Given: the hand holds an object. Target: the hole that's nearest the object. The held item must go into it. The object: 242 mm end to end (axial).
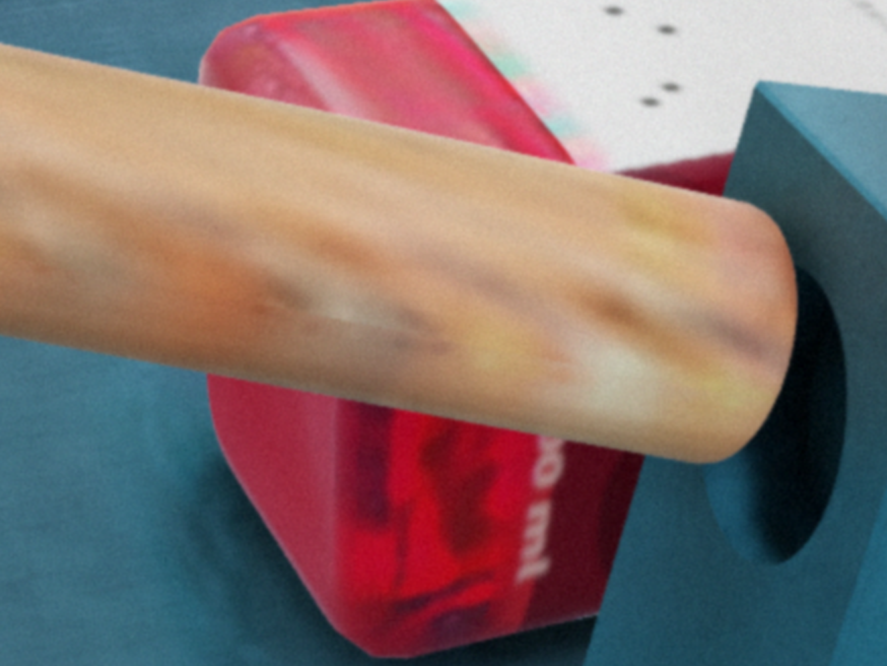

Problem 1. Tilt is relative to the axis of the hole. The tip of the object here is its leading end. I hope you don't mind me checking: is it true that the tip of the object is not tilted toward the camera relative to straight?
Yes

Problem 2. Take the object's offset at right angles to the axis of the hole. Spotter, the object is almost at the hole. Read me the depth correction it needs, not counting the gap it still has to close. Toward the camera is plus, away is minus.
+5 mm

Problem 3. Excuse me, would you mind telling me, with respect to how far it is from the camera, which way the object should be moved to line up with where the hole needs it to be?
Nearer the camera

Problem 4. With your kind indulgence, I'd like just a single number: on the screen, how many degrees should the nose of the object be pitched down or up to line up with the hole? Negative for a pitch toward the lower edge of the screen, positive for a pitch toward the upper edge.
+6°

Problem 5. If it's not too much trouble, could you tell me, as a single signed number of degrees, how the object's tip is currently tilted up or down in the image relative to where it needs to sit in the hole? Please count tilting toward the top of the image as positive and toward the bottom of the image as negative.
-6°

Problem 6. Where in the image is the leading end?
(730,336)

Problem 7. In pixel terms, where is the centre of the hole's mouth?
(771,415)

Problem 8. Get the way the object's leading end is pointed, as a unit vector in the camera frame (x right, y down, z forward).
[0.85, 0.15, 0.50]

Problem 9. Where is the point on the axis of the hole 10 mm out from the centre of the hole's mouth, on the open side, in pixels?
(679,408)

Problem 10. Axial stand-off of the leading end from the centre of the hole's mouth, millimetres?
2 mm

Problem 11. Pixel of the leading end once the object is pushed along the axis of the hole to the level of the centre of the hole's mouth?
(750,338)

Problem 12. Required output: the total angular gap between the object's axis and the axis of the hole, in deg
6°
